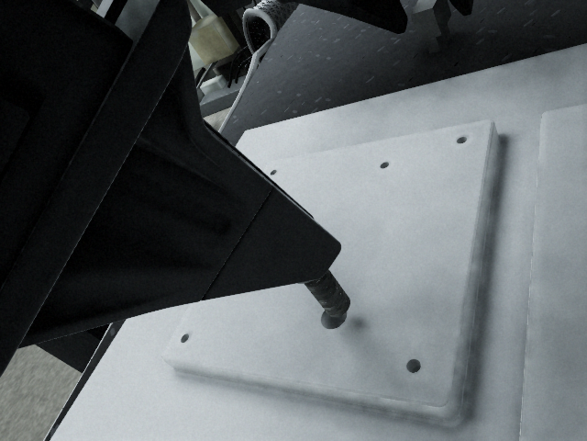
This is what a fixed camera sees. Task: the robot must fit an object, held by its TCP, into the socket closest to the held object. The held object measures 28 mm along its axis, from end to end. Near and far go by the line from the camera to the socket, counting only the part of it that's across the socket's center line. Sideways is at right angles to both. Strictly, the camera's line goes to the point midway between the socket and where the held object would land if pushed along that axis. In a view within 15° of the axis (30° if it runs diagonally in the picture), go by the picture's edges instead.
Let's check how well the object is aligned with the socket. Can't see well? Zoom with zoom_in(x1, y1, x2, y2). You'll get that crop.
zoom_in(300, 240, 400, 340)
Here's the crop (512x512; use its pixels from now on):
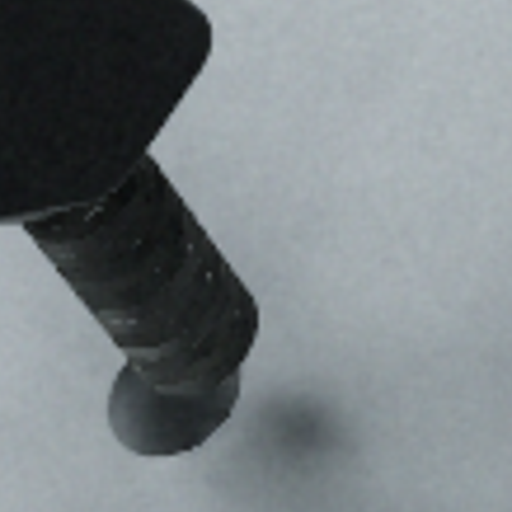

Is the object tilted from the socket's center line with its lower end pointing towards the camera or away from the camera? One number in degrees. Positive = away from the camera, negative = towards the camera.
0

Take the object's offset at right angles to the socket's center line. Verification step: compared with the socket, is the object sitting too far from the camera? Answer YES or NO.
NO

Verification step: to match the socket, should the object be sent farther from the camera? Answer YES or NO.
YES
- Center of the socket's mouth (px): (173, 390)
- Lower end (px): (199, 339)
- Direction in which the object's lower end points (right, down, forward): [0.48, 0.66, 0.58]
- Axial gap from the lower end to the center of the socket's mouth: 5.5 mm
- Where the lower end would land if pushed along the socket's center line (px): (237, 388)
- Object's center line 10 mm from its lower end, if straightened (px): (123, 243)
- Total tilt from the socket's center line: 1 degree
